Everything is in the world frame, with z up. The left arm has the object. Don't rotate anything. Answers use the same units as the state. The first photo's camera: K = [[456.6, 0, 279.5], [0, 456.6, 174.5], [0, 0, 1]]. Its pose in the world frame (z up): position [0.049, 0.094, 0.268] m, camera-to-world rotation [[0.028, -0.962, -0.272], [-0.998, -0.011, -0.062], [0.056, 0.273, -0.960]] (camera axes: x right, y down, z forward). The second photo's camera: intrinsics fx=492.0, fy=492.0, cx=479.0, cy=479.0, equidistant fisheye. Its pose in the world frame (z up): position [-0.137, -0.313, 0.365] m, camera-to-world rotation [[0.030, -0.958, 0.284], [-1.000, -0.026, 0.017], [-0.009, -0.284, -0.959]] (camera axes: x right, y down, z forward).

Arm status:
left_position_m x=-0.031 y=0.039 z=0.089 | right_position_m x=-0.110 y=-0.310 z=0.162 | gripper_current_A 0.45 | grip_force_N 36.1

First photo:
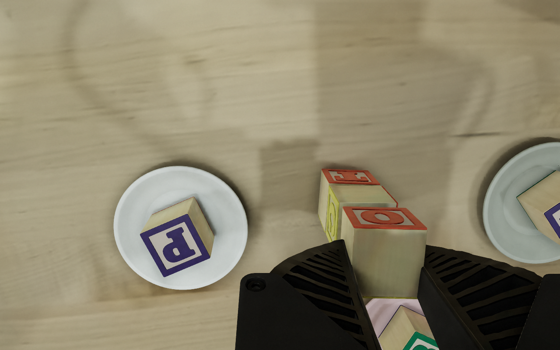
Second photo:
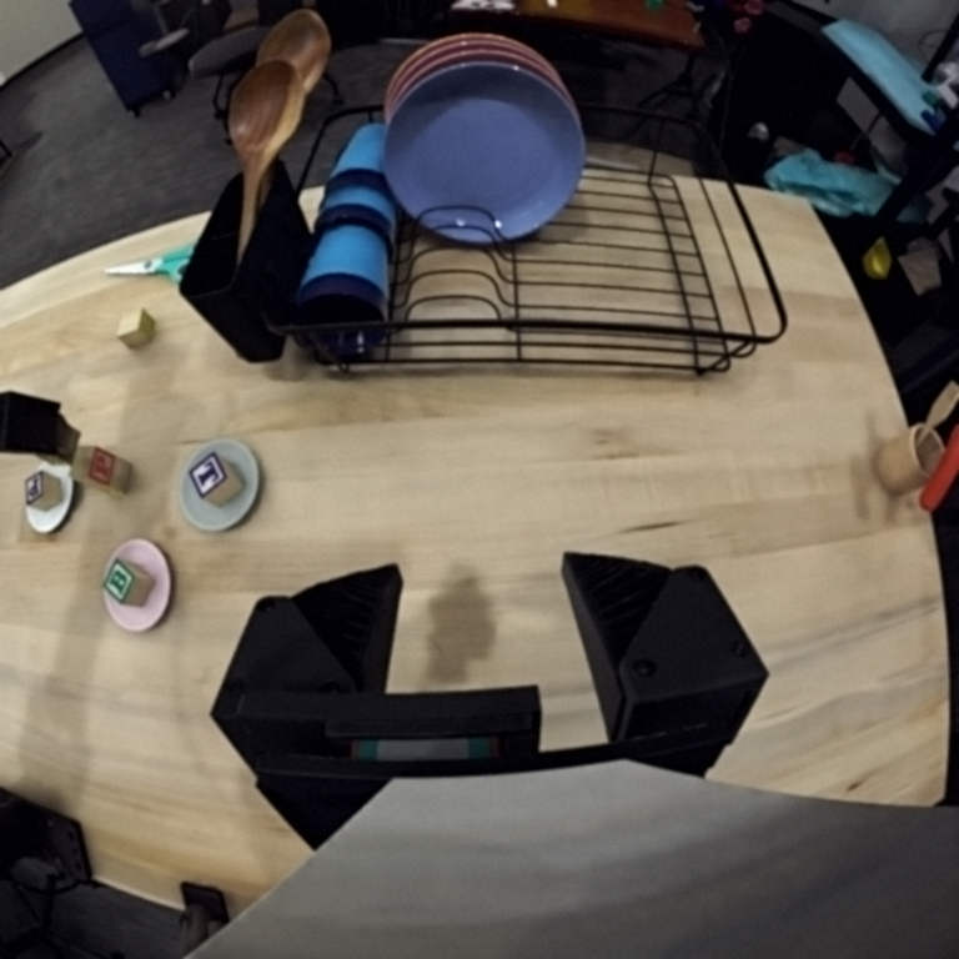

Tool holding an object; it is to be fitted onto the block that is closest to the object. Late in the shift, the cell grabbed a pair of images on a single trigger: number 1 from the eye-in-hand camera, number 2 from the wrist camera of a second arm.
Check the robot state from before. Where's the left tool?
x=-0.031 y=0.039 z=0.089
